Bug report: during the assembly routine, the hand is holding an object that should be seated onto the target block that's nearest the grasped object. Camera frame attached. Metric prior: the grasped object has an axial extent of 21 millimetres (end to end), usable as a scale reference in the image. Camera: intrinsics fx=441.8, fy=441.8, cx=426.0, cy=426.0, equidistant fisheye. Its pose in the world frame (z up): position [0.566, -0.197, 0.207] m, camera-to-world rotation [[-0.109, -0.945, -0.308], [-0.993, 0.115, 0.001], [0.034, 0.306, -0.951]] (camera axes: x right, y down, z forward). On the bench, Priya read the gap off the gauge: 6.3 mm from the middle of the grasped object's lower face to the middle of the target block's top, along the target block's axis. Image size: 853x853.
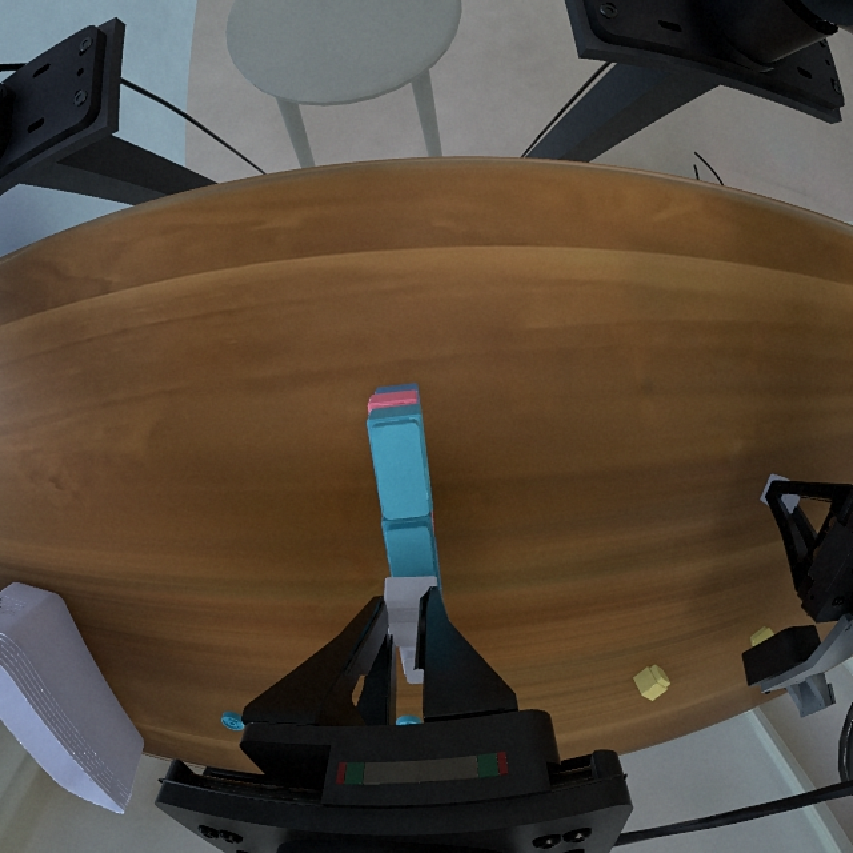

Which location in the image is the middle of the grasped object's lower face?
[412, 592]

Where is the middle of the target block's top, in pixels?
[412, 567]

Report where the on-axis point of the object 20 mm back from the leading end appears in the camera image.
[412, 633]

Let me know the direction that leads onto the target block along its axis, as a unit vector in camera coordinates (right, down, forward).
[-0.03, -0.31, 0.95]

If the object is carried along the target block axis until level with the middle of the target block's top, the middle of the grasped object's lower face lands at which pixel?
[412, 582]

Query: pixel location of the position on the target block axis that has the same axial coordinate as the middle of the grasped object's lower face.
[412, 577]

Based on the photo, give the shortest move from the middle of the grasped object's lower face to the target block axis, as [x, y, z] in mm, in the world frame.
[7.8, -1.1, 0.0]

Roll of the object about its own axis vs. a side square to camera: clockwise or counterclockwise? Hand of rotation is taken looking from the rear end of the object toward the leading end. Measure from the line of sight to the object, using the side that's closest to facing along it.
counterclockwise

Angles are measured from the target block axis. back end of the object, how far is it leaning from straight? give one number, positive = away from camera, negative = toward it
+12°

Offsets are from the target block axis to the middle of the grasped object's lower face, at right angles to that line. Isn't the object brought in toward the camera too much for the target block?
No

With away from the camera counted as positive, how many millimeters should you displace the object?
-8 mm

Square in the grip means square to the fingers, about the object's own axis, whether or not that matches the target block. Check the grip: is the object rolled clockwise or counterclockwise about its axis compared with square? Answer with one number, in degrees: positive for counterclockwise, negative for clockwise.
-9

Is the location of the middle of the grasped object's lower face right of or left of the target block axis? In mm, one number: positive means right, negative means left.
0

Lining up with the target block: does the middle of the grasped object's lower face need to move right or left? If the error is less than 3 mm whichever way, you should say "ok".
ok

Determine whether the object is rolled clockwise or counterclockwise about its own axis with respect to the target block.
clockwise

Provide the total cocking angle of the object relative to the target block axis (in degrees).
12°
